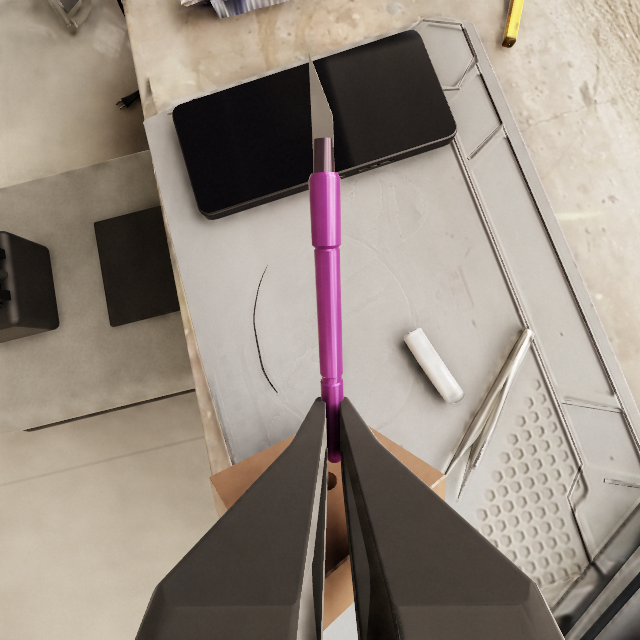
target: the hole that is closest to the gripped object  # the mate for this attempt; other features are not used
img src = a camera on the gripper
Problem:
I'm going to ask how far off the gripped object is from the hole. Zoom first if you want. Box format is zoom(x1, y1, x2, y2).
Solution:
zoom(230, 400, 380, 550)
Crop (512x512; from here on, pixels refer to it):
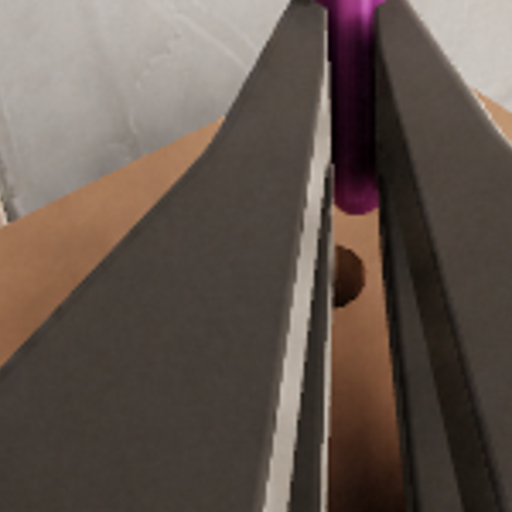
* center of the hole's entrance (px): (322, 275)
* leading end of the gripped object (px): (357, 197)
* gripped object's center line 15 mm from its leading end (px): (352, 78)
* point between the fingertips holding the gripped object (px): (349, 34)
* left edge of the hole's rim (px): (278, 279)
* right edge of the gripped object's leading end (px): (391, 195)
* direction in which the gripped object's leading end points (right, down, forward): [0.04, 0.94, 0.33]
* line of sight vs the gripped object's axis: 48 degrees
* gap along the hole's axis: 12.6 mm
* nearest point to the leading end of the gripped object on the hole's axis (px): (315, 181)
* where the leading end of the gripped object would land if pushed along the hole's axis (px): (363, 292)
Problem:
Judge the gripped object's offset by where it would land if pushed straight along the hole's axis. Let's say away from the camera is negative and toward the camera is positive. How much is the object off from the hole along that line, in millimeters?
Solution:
+2.8 mm
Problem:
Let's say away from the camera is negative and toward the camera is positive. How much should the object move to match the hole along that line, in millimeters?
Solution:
-2.8 mm
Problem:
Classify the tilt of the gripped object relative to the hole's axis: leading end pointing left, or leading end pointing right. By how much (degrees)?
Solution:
left, 1 degree
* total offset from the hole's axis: 5.1 mm
